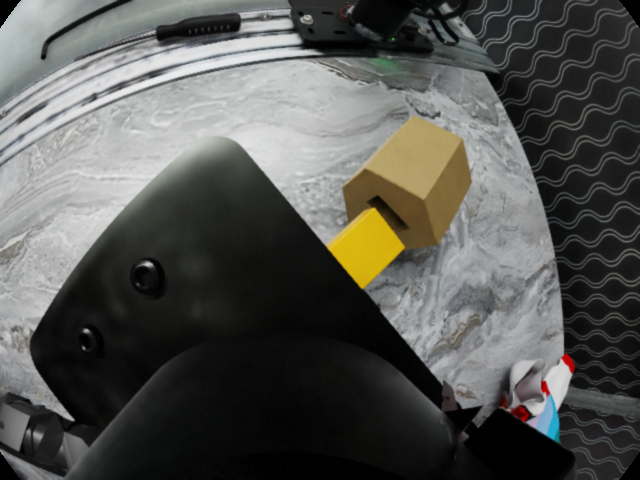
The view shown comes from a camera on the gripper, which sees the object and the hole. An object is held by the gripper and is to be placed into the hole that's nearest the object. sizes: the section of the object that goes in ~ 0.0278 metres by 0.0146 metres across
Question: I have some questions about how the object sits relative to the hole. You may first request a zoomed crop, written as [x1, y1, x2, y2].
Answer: [300, 150, 460, 310]
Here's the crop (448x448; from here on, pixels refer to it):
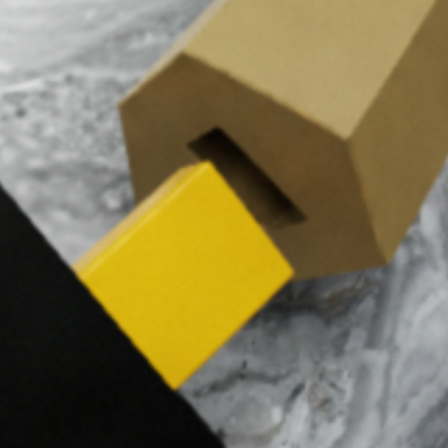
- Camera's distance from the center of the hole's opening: 16.6 cm
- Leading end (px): [238, 218]
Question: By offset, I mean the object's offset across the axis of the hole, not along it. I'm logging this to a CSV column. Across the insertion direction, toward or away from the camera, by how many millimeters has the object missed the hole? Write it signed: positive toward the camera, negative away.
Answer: 16.2
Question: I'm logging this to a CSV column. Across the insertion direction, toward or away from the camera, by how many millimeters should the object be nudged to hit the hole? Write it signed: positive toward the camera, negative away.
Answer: -16.2
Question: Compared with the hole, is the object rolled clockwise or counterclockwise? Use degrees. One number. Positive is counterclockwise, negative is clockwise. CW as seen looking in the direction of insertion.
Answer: -1.0
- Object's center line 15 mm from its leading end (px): [184, 270]
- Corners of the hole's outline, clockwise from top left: [185, 144], [218, 125], [309, 220], [270, 231]
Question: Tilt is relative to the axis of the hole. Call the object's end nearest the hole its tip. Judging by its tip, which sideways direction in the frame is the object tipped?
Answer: Right
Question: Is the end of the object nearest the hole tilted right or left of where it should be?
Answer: right
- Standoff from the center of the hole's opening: 17.1 mm
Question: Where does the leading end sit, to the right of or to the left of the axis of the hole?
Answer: Right
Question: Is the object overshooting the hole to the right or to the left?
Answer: right
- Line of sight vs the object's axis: 69.7°
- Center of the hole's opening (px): [246, 181]
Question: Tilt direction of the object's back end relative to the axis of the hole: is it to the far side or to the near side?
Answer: Far side
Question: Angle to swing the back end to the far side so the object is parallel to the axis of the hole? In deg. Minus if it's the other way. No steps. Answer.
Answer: -7.1
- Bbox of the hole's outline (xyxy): [185, 125, 309, 231]
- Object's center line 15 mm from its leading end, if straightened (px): [195, 276]
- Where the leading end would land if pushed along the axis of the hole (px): [282, 158]
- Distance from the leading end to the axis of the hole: 16.6 mm
